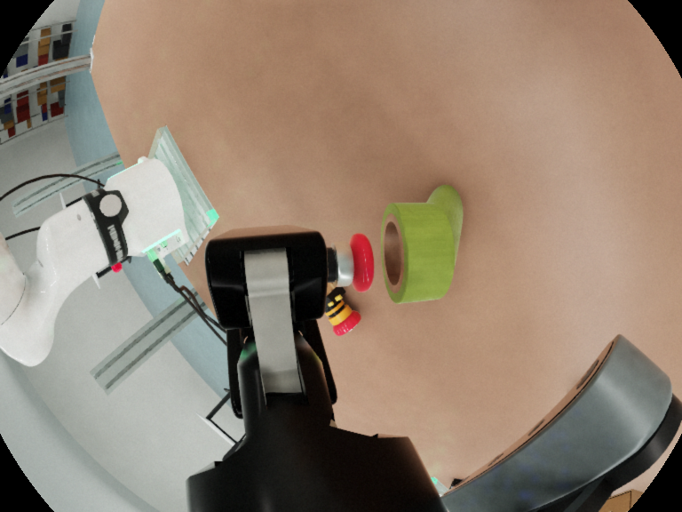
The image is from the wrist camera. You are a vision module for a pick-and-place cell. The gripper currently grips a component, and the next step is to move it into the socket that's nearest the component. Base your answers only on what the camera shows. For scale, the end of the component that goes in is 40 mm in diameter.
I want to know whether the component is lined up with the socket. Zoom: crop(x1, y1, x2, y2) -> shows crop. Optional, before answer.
crop(300, 180, 430, 310)
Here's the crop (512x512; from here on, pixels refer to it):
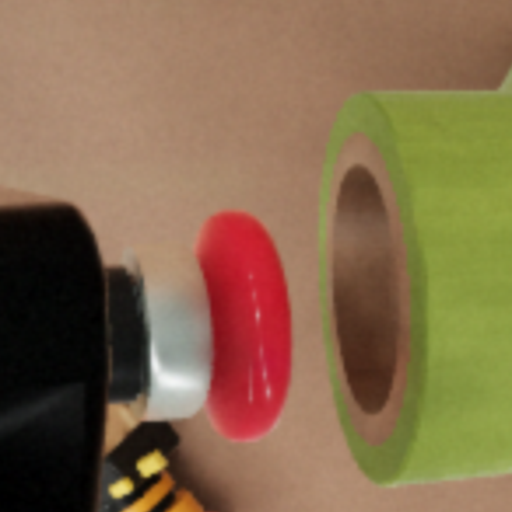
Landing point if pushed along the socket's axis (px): (359, 318)
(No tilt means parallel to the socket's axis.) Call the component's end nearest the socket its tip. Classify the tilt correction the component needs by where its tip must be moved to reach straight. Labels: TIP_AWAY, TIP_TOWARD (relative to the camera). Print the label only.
TIP_TOWARD
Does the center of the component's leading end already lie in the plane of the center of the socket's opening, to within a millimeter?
No
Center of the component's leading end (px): (263, 324)
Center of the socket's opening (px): (361, 290)
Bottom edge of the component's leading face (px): (269, 431)
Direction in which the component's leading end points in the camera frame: [0.97, -0.06, 0.22]
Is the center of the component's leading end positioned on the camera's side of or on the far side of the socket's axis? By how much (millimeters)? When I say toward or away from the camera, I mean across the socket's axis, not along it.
Can't tell exactly from this view: probably between 3.0 mm to the camera's side and 8.0 mm to the far side. A closer look or another angle would help.
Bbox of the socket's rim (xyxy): [331, 164, 399, 415]
